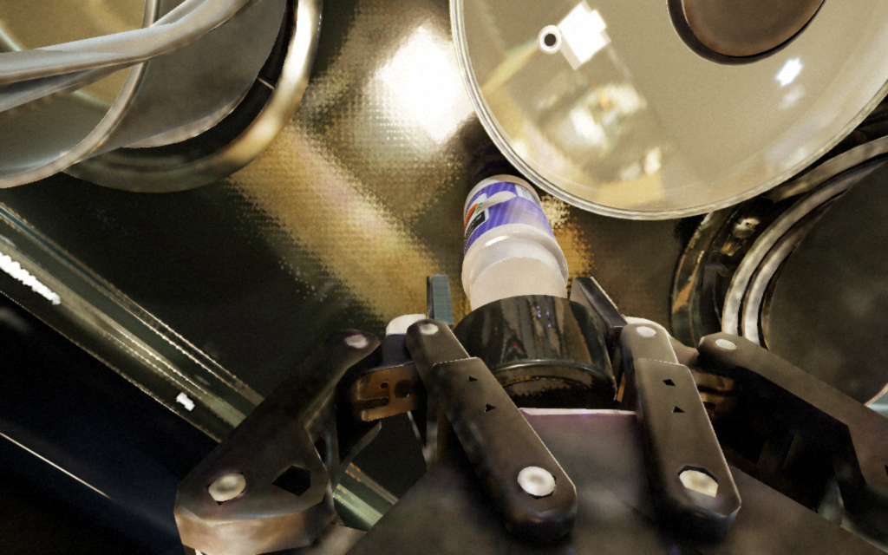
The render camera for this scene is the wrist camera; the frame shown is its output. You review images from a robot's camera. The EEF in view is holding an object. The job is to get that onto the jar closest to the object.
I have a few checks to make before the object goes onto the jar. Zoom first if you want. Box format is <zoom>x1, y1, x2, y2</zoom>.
<zoom>340, 120, 670, 450</zoom>
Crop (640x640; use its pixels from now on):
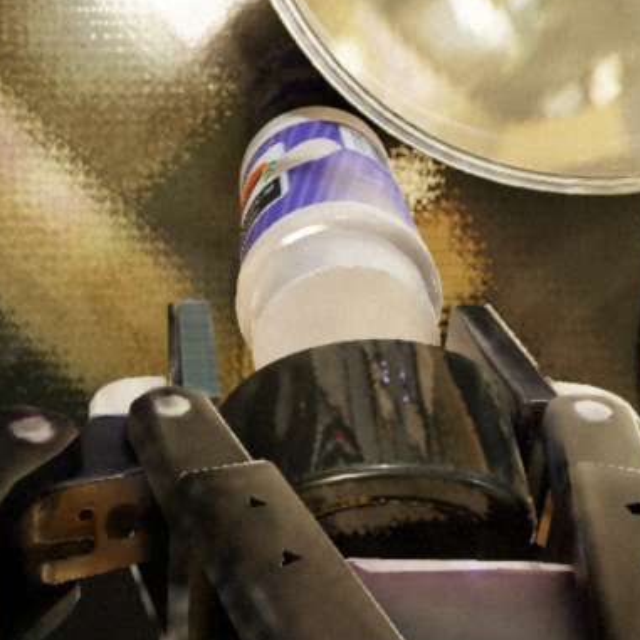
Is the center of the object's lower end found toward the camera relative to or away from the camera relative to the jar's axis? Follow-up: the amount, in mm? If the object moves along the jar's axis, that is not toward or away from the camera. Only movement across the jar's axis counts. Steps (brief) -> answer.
Leading end at [358, 427], jar at [345, 350]
Gap along the axis ≈ 44.1 mm
Pushed straight on, it lands at [336, 296]
Its miss has a component of 55.1 px toward the camera
Scale that way ≈ 4.37 px/mm
Offset = 55.1 / 4.37 = 12.6 mm
Final answer: 12.6 mm toward
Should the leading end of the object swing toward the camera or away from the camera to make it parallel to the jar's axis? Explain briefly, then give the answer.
Leading end at [358, 427]
20 mm back along its center line: [375, 548]
If it were straight, that would be at [372, 513]
The difference has a component of 41.8 px away from the camera
At about 5.63 px/mm, that's 41.8 / 5.63 = 7.4 mm
Its tail end leans asin(7.4 / 20) = 22° that way, so its leading end points toward the camera
Final answer: Away
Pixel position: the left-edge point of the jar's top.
[252, 365]
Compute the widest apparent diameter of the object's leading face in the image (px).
291
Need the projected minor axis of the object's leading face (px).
157
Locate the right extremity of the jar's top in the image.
[441, 335]
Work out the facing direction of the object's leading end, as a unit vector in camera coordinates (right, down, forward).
[-0.01, -0.76, 0.65]
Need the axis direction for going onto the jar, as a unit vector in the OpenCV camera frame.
[0.05, -0.46, 0.88]
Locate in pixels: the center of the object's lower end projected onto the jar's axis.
[368, 490]
